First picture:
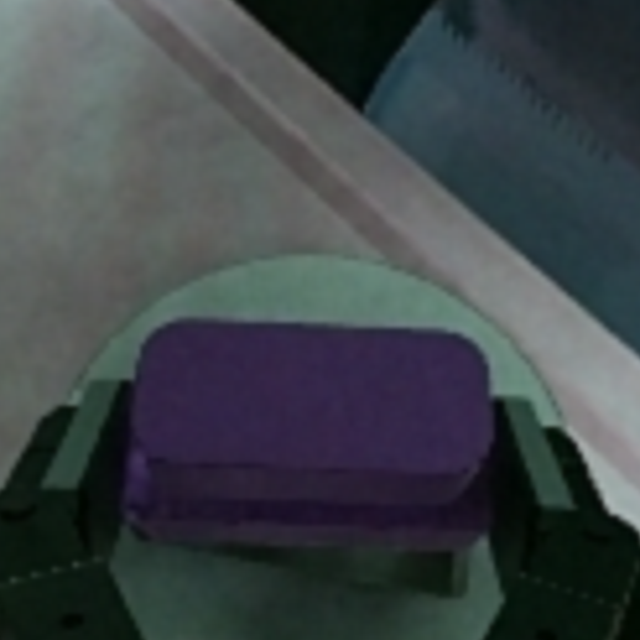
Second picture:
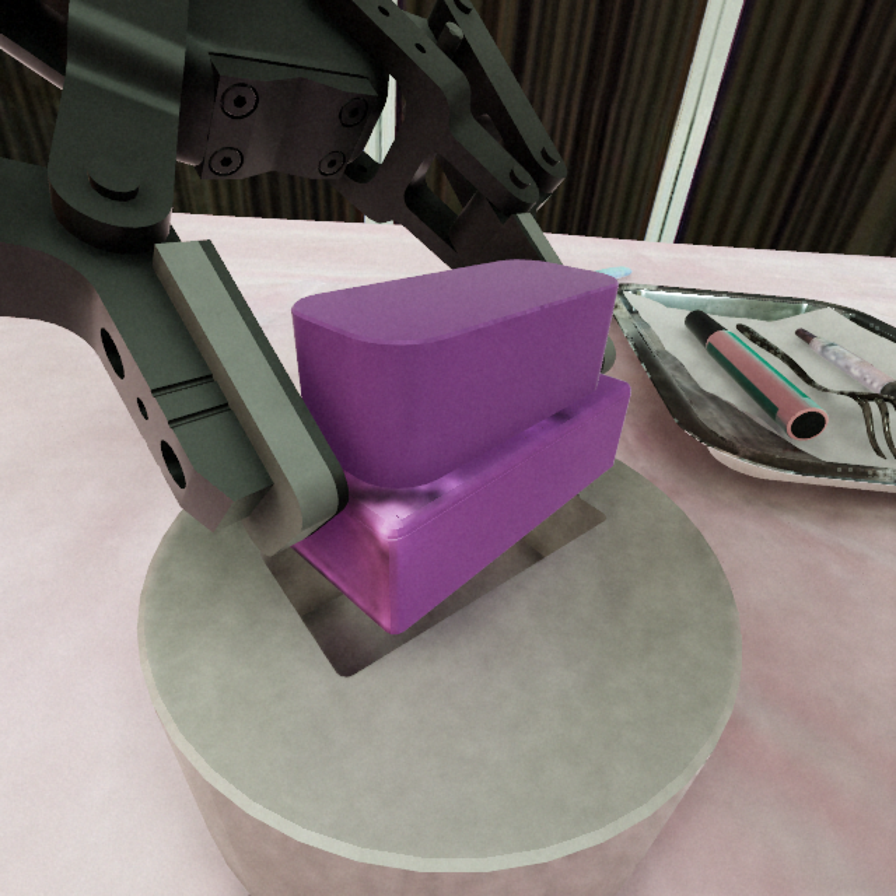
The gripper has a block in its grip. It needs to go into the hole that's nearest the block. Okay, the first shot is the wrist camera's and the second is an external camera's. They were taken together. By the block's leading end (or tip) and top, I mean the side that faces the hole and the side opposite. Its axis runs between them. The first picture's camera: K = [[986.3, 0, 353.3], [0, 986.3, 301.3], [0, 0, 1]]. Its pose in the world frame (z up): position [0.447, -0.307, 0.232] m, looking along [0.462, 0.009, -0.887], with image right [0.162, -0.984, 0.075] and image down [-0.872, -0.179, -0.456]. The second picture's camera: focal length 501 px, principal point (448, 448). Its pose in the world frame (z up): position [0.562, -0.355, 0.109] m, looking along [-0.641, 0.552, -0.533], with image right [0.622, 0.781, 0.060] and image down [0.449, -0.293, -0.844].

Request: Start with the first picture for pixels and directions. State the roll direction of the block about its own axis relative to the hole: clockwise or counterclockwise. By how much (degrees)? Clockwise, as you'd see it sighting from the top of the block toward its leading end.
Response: 8.3° counterclockwise

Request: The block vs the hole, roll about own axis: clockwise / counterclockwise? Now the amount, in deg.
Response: 8.3° counterclockwise

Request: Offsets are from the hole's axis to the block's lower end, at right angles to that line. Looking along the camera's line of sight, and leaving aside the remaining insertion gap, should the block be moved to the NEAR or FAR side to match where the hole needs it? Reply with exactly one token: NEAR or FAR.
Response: NEAR

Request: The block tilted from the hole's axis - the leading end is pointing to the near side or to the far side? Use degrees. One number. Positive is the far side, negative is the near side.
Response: 1.8

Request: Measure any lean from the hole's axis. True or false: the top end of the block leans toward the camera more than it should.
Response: True
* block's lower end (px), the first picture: (308, 463)
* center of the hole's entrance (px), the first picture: (315, 488)
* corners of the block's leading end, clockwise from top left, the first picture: (150, 378), (469, 392), (475, 551), (131, 539)
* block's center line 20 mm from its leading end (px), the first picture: (311, 430)
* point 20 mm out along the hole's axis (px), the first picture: (320, 456)
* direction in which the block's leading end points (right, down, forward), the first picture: [-0.07, 0.43, 0.90]
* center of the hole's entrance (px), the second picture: (446, 533)
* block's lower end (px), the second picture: (463, 492)
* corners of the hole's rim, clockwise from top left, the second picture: (257, 550), (504, 449), (610, 517), (342, 682)
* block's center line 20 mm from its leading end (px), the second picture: (470, 397)
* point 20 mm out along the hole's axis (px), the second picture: (452, 449)
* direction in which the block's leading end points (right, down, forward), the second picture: [-0.04, 0.86, 0.51]
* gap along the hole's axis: 10.3 mm
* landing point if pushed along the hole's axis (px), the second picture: (459, 533)
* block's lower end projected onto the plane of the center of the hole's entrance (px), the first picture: (306, 479)

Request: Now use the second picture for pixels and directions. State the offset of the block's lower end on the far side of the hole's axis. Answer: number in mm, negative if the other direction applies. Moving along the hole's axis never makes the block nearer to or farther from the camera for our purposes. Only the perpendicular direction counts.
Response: 0.3
